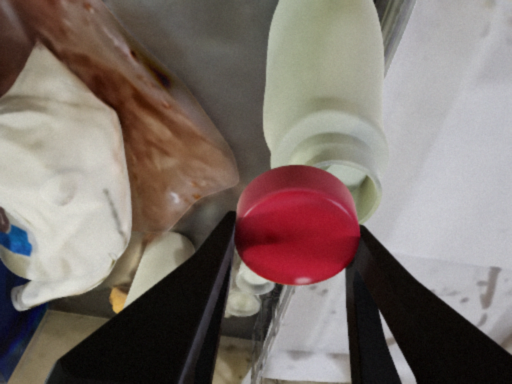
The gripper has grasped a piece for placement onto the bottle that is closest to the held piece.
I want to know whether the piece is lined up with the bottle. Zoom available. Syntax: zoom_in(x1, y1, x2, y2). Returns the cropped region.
zoom_in(170, 74, 480, 384)
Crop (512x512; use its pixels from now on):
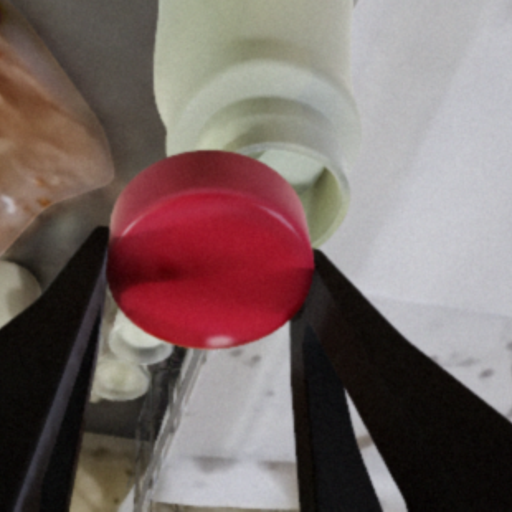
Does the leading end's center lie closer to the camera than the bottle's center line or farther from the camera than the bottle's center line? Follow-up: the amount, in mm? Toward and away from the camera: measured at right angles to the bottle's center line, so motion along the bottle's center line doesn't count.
4 mm closer
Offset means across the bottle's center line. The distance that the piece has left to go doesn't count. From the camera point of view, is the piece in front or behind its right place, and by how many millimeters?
In front, 4 mm
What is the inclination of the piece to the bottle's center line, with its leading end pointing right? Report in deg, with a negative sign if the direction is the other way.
-1
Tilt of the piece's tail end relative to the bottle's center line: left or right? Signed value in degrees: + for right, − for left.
1
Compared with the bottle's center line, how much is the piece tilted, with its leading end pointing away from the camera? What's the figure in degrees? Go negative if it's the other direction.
5
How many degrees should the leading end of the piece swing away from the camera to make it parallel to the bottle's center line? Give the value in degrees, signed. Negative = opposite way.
-5
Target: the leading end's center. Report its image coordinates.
(207, 233)
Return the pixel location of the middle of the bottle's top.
(270, 207)
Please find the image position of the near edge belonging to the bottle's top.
(268, 142)
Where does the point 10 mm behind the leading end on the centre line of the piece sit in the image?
(208, 266)
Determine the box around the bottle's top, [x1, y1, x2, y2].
[192, 142, 350, 263]
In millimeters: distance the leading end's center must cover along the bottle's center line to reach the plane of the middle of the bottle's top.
12 mm
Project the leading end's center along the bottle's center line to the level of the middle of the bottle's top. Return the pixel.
(206, 196)
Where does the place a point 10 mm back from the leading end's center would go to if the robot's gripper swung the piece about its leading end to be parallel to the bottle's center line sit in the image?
(207, 269)
